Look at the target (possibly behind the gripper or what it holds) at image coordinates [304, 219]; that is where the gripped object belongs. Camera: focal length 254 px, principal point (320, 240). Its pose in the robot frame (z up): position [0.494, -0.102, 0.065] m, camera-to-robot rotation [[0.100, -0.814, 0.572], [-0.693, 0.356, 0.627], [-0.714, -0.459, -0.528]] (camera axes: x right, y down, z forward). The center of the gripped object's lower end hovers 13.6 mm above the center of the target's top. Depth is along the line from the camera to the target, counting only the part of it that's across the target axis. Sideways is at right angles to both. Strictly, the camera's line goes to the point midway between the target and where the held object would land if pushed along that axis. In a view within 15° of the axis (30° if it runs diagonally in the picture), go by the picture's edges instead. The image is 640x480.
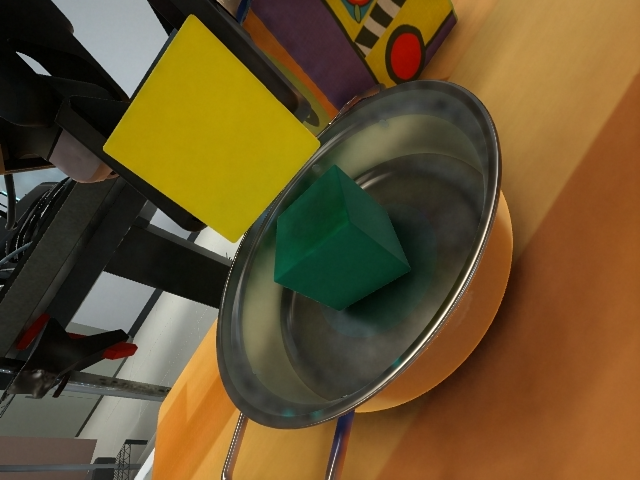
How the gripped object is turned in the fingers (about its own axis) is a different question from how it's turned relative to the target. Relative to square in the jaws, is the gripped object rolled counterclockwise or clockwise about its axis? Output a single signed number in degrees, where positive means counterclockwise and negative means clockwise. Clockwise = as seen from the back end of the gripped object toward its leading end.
10
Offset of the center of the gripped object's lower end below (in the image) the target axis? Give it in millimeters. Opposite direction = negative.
-4
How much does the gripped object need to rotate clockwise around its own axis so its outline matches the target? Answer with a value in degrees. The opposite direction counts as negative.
17
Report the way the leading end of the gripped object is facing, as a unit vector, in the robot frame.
[-0.22, -0.08, -0.97]
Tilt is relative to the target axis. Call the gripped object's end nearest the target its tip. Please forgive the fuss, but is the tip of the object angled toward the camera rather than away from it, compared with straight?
Yes
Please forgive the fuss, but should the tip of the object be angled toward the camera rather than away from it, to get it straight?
No
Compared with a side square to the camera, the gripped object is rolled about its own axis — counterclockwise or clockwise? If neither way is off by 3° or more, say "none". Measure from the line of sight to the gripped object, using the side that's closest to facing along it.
Clockwise
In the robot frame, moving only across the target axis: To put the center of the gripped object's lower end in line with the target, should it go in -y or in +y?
+y
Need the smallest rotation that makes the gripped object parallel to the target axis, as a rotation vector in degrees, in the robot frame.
[4, -13, 0]
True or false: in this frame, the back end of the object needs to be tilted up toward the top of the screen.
False
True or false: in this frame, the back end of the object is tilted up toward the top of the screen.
True
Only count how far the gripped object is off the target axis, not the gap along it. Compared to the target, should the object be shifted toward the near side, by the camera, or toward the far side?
Toward the far side, 3 mm.
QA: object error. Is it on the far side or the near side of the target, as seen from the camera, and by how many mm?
Near side, 3 mm
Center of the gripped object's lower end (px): (278, 185)
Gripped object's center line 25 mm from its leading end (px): (193, 112)
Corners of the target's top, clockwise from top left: (276, 217), (334, 162), (349, 222), (271, 282)
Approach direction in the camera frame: [0.71, 0.46, 0.53]
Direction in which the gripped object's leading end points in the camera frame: [0.72, 0.60, 0.34]
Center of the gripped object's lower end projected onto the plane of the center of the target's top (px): (315, 212)
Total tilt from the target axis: 14°
